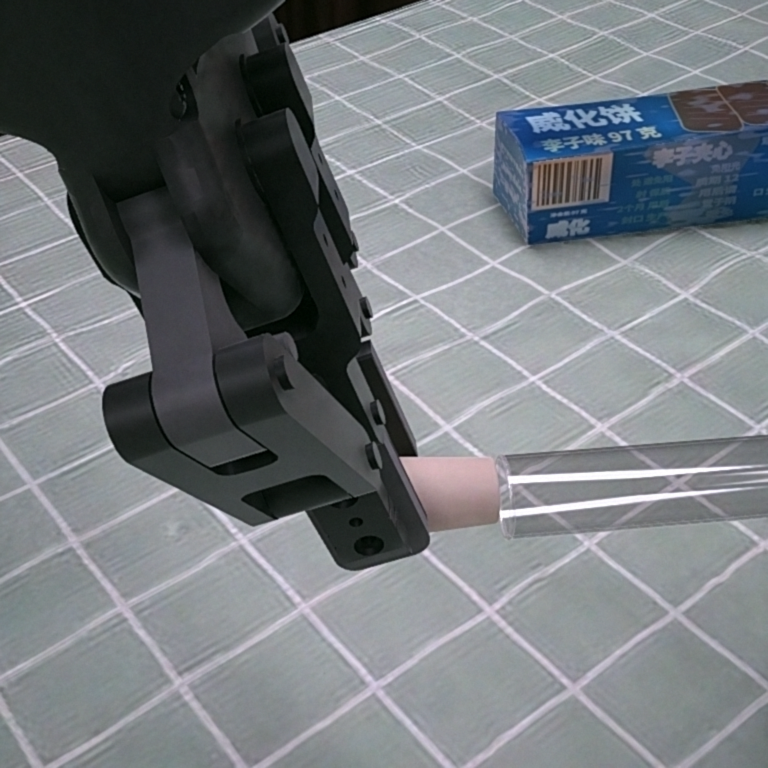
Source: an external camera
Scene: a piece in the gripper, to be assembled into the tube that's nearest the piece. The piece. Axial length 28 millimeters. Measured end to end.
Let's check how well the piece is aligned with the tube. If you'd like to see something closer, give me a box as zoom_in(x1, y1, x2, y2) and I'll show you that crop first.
zoom_in(380, 400, 540, 560)
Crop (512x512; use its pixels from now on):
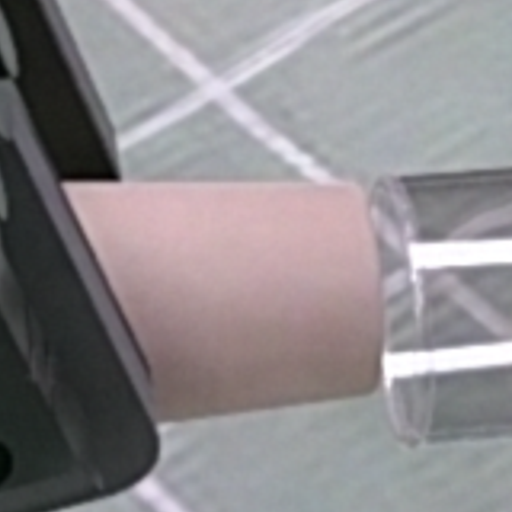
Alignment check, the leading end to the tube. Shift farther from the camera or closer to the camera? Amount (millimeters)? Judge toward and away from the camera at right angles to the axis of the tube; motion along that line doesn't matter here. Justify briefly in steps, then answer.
Leading end at (368, 288), tube at (390, 312)
Gap along the axis ≈ 0.7 mm
Pushed straight in, it lands at (378, 287)
Its miss has a component of 8.9 px farther from the camera
Scale that way ≈ 2.19 px/mm
Offset = 8.9 / 2.19 = 4.1 mm
Final answer: 4.1 mm closer
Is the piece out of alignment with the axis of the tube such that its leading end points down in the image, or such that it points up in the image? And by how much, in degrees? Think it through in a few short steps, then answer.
Leading end at (368, 288)
10 mm back along its center line: (232, 298)
If it were straight, that would be at (232, 299)
The difference has a component of 1.6 px up in the image
At about 13.85 px/mm, that's 1.6 / 13.85 = 0.1 mm
Its tail end leans asin(0.1 / 10) = 1° that way, so its leading end points down in the image
Final answer: 1° down
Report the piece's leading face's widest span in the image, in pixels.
214
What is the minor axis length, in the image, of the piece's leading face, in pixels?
31
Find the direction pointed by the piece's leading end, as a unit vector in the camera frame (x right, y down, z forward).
[1.00, -0.06, 0.05]
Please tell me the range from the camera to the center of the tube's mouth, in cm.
25.1 cm
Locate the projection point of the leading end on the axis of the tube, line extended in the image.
(379, 313)
